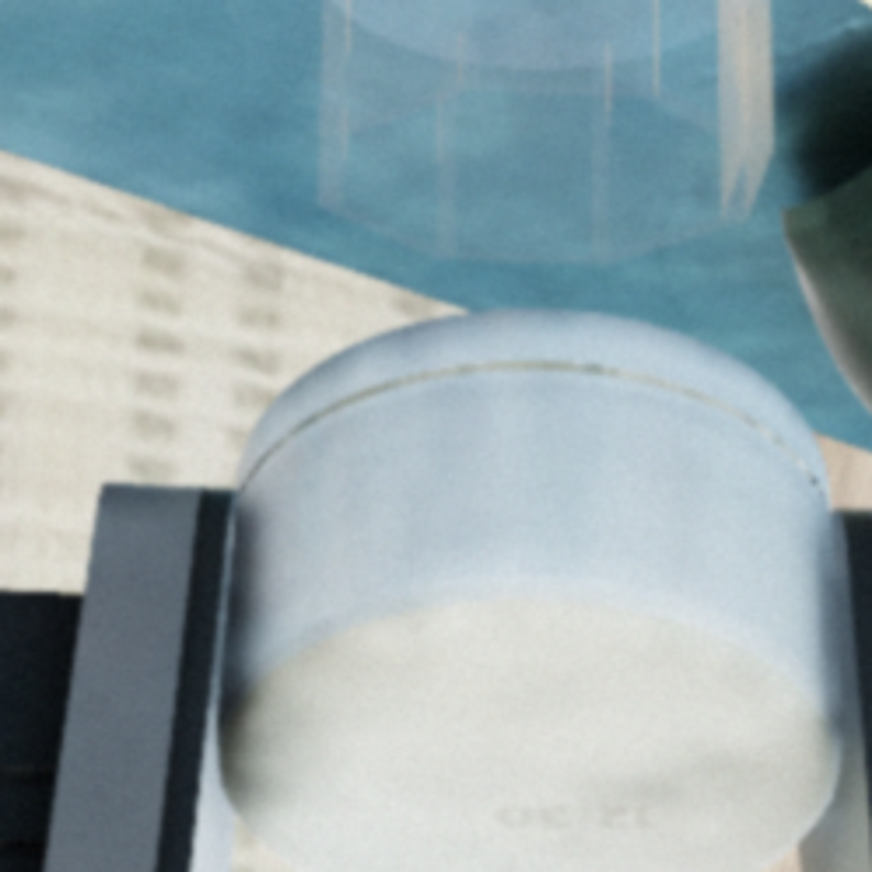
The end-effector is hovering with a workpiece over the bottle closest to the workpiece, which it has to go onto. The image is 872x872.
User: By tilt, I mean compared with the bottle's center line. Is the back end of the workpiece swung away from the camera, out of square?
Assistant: No
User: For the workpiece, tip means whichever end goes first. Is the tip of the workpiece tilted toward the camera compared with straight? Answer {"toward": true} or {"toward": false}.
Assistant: {"toward": false}
